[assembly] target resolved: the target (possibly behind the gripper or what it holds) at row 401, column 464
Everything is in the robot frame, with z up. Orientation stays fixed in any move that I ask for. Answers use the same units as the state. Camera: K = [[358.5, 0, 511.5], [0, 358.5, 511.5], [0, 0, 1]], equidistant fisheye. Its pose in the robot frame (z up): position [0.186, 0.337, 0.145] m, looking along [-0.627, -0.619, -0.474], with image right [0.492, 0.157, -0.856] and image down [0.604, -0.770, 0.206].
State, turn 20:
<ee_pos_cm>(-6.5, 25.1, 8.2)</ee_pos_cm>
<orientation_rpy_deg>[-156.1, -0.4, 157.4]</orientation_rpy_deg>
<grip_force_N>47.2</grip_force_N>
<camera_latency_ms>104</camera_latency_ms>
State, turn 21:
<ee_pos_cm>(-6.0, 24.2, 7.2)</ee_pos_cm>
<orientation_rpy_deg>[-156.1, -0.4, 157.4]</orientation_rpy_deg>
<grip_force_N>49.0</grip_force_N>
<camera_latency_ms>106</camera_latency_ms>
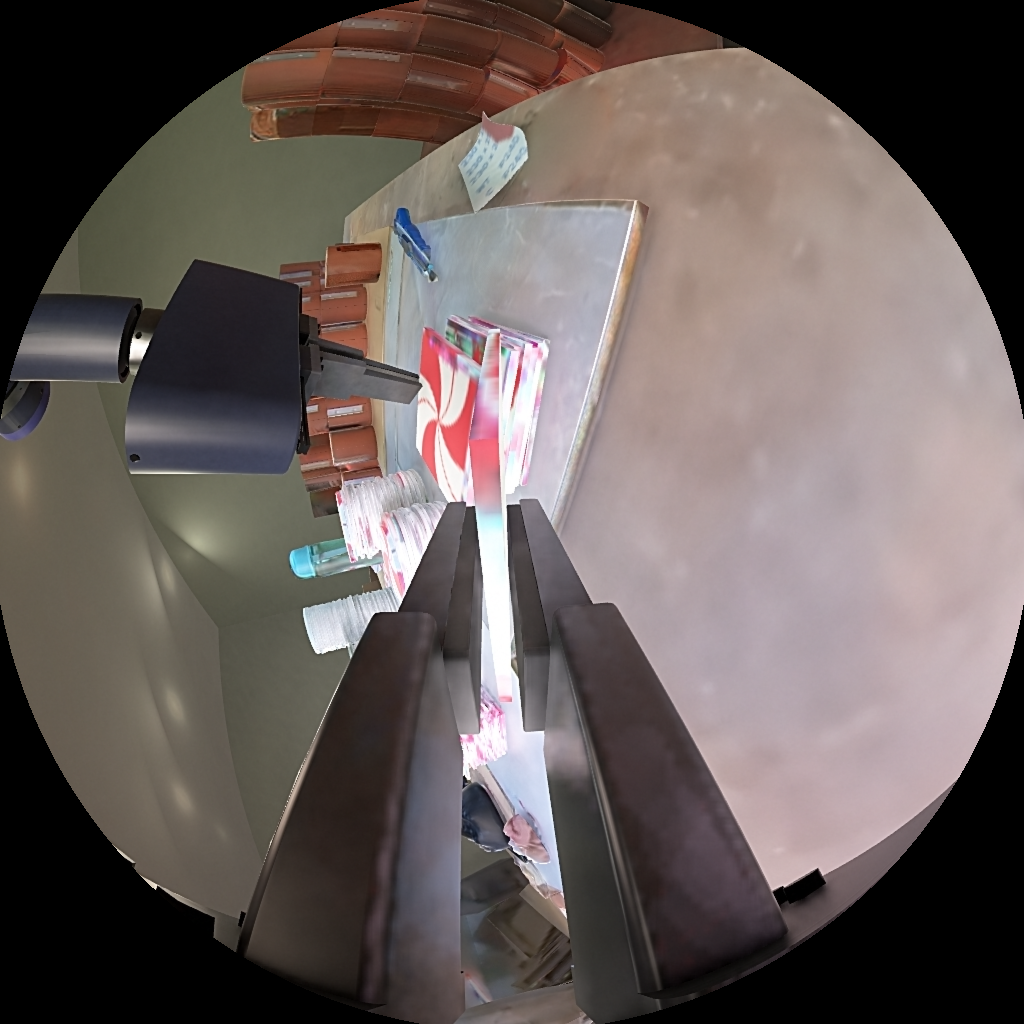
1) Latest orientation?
[-156.1, -0.4, 157.4]

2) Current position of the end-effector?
(-6.0, 24.2, 7.2)

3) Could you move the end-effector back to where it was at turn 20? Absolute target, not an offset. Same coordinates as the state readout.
(-6.5, 25.1, 8.2)
